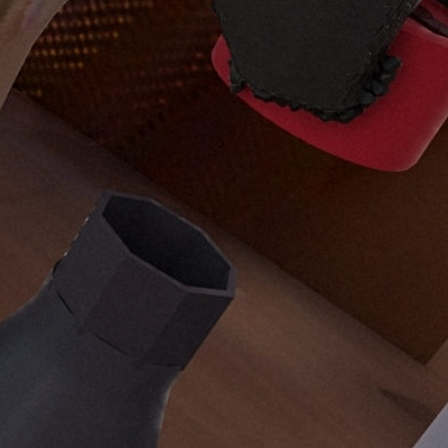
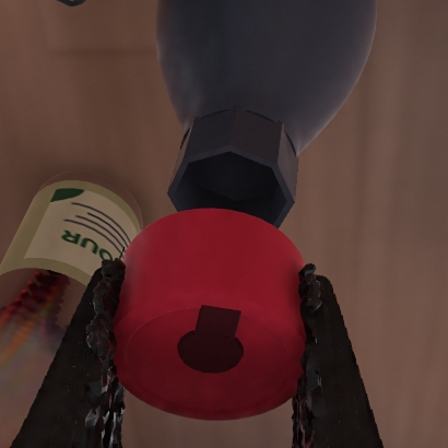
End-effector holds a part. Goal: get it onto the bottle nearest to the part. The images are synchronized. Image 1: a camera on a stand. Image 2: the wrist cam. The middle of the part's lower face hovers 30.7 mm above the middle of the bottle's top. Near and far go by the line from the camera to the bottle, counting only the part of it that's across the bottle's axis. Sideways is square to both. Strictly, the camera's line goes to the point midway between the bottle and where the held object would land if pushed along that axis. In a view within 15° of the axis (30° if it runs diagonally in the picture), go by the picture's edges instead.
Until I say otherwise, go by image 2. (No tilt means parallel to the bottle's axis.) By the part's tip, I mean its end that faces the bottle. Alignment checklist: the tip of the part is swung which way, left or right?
left
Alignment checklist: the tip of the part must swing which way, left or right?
right
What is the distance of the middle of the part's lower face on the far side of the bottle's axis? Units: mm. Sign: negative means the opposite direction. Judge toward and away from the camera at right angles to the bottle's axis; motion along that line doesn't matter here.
-7.2
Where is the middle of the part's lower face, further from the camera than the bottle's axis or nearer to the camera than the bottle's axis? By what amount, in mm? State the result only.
nearer, 7.2 mm
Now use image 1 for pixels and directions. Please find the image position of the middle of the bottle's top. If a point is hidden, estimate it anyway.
(167, 240)
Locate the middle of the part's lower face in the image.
(311, 105)
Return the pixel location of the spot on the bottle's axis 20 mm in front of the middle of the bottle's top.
(234, 137)
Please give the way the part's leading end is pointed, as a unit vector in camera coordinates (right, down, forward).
[-0.39, 0.83, 0.41]
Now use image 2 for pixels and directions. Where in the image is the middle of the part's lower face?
(213, 276)
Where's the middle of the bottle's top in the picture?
(230, 198)
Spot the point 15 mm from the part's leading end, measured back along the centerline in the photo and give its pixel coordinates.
(208, 344)
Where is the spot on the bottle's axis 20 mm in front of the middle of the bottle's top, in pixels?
(217, 263)
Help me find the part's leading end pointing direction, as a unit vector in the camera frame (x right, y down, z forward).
[0.10, -0.66, 0.75]
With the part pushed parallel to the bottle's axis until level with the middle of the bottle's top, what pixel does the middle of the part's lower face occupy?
(234, 170)
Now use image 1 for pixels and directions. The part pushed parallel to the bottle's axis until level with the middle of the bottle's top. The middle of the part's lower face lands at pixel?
(200, 271)
